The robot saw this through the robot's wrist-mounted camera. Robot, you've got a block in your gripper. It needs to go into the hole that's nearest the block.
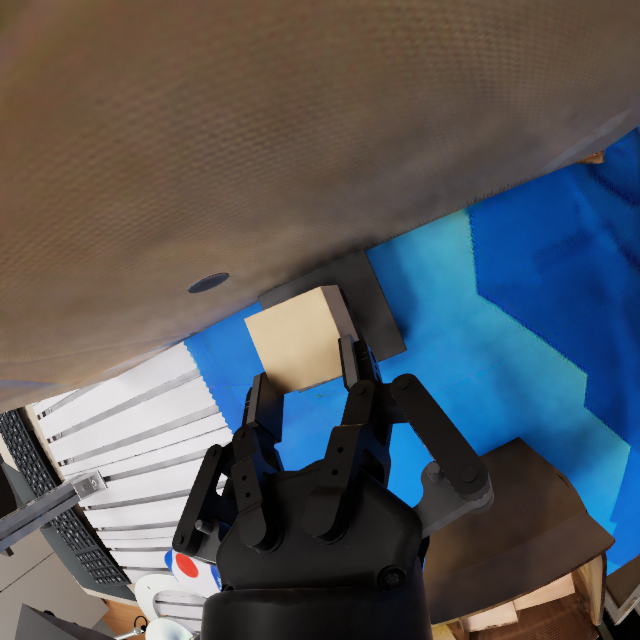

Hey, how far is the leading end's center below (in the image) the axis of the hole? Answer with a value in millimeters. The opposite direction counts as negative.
-3.3
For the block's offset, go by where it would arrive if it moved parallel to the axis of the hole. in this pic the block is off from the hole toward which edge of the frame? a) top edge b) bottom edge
a
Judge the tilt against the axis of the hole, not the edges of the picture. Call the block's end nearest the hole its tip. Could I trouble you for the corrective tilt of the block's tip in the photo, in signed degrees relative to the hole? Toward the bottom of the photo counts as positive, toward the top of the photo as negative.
+2°
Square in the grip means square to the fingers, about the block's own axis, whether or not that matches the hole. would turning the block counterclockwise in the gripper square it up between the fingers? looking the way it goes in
yes
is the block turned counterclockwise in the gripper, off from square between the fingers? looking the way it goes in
no
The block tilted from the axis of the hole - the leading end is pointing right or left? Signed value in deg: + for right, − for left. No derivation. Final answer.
4
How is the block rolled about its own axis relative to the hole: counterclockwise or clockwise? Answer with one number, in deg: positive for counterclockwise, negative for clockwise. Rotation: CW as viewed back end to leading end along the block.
-2
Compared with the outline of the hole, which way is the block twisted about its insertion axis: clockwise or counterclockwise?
It's twisted clockwise.
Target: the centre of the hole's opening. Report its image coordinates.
(324, 332)
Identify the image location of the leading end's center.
(318, 331)
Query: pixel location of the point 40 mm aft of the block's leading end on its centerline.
(301, 341)
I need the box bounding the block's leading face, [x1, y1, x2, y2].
[274, 284, 363, 374]
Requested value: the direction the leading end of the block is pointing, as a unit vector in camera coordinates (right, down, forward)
[0.23, -0.12, 0.97]
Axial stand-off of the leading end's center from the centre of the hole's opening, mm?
Can't tell exactly from nearly end-on: roughly 14 to 40 mm. A look from the side would settle it.
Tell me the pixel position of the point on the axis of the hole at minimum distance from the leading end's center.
(320, 336)
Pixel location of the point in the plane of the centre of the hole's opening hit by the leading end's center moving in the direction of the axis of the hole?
(322, 328)
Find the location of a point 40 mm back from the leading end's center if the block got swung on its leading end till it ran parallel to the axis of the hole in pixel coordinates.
(305, 338)
